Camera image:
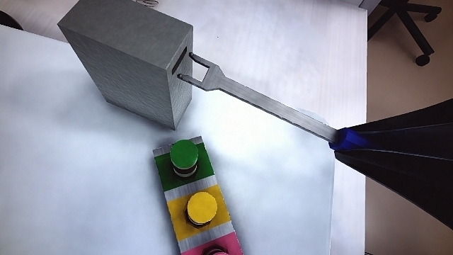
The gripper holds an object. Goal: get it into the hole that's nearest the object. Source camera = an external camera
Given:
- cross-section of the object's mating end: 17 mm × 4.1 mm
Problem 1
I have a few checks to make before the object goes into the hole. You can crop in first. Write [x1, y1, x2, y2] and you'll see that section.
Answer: [140, 0, 260, 120]
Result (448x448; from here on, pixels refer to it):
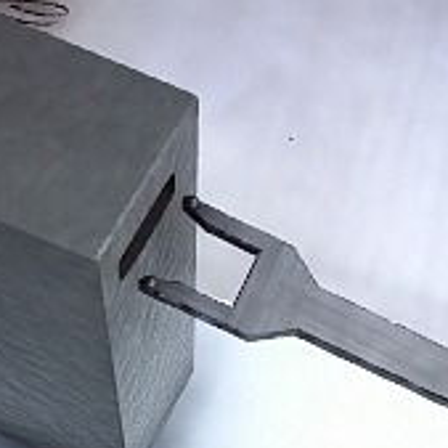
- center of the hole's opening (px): (147, 227)
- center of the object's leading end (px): (161, 240)
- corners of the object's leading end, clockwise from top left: (186, 188), (185, 200), (136, 292), (135, 282)
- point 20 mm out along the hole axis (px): (272, 279)
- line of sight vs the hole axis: 73.3 degrees
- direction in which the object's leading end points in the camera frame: [-0.91, -0.42, -0.06]
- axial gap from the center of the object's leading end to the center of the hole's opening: 2.0 mm
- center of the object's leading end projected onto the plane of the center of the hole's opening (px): (149, 235)
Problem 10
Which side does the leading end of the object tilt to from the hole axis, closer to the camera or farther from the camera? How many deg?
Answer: closer, 4.6 degrees
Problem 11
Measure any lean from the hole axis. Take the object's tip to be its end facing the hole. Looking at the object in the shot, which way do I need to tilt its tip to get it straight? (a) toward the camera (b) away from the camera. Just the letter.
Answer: b
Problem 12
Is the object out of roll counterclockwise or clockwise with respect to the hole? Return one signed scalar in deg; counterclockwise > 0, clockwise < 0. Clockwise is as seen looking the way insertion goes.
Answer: 9.2
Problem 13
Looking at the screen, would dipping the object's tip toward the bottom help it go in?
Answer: Yes
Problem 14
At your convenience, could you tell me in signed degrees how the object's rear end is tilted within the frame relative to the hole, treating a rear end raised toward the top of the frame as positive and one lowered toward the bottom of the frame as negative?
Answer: -2.7°
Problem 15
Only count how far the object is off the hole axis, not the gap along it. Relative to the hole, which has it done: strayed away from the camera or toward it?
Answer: away
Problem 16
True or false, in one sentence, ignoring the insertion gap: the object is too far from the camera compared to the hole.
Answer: True, it is too far from the camera.
